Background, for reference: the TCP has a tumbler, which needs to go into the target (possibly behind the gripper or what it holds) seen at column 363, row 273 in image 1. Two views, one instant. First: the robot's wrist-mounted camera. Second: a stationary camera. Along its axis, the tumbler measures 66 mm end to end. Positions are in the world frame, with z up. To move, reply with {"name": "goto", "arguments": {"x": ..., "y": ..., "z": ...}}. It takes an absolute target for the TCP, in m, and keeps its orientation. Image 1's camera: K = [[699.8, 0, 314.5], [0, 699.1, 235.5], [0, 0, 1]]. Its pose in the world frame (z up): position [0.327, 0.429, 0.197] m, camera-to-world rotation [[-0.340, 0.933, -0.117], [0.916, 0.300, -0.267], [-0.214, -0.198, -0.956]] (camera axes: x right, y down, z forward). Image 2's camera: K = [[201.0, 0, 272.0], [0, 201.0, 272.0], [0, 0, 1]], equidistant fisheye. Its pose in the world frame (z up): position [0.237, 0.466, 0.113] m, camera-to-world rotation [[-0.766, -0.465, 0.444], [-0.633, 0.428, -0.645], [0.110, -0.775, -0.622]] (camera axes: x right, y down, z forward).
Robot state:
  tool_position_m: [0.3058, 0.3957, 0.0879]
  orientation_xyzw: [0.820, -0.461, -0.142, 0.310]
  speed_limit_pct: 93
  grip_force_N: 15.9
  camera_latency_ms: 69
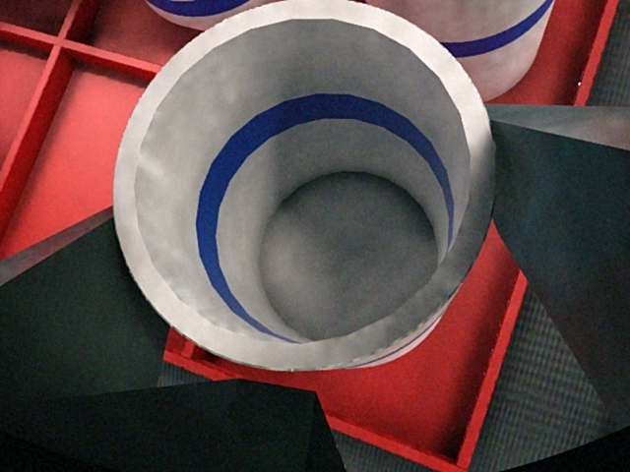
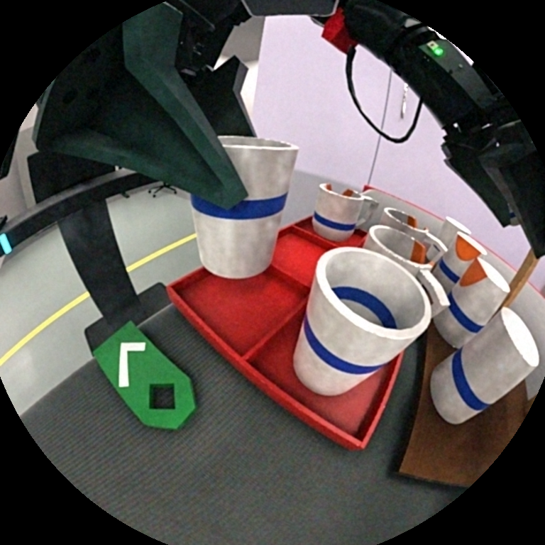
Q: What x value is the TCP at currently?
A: 0.3058 m
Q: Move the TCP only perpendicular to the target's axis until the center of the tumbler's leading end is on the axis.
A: {"name": "goto", "arguments": {"x": 0.3034, "y": 0.3925, "z": 0.0879}}
